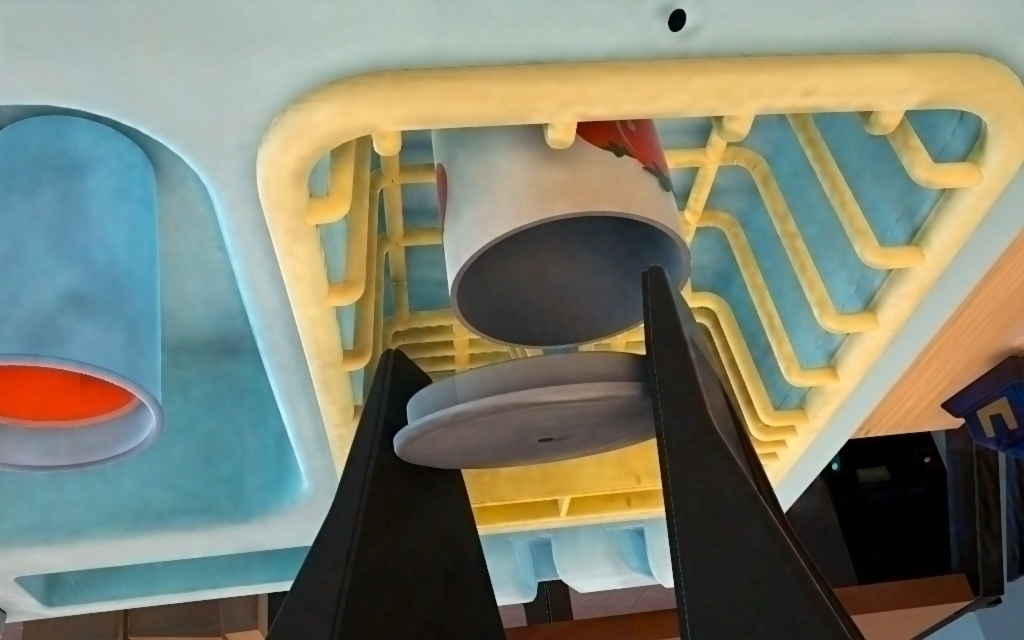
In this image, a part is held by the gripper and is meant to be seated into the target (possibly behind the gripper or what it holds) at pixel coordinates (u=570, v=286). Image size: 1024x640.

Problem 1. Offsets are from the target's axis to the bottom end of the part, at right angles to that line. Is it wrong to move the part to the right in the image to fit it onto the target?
No

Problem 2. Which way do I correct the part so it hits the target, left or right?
right

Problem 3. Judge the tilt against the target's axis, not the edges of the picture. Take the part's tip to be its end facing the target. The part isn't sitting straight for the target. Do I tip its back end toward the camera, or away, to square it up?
Toward

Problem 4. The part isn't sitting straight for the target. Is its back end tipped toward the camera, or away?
Away

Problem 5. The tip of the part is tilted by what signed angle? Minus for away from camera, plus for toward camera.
+13°

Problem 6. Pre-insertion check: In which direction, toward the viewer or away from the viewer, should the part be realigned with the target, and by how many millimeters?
Away from the viewer, 12.7 mm

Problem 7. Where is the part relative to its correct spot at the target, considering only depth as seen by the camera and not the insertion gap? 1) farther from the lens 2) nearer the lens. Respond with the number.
2

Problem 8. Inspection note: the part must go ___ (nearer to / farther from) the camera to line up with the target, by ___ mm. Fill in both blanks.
Farther from, 12.7 mm

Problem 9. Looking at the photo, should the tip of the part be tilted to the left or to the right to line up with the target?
To the left.

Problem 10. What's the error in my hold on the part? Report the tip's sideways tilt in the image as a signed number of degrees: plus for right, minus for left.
2°
